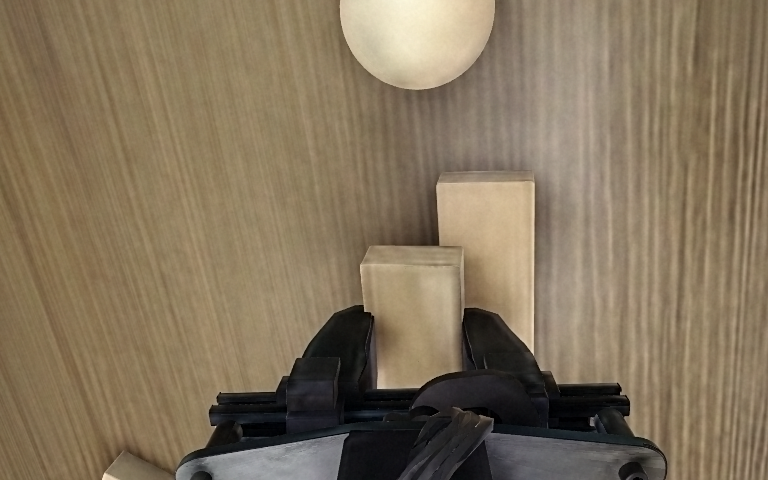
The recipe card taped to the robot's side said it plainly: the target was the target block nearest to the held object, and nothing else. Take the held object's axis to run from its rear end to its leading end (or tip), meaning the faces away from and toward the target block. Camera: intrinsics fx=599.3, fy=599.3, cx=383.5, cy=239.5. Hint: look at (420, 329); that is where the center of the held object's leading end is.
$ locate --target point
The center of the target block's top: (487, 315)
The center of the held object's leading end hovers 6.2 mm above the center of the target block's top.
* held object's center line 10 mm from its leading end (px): (416, 346)
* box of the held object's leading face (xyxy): [369, 245, 467, 406]
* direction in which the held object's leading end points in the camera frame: [0.18, -0.39, 0.90]
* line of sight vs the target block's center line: 28 deg
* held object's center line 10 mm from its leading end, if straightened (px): (416, 345)
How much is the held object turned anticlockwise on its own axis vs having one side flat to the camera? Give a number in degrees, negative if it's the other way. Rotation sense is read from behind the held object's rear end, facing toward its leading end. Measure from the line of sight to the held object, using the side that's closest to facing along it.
14
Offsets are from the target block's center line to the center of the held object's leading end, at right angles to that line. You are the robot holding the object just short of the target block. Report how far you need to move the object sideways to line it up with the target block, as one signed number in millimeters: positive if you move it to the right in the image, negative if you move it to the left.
+20.9 mm
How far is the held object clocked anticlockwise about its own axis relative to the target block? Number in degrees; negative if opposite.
-1
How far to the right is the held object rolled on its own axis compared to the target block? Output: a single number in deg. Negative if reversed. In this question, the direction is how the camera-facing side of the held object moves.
1
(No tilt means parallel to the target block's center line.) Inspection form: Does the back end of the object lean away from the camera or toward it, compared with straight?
The back end leans 2° away from the camera.
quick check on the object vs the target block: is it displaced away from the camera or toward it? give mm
away from the camera, 6.1 mm
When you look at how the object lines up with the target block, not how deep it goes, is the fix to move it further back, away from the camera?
No
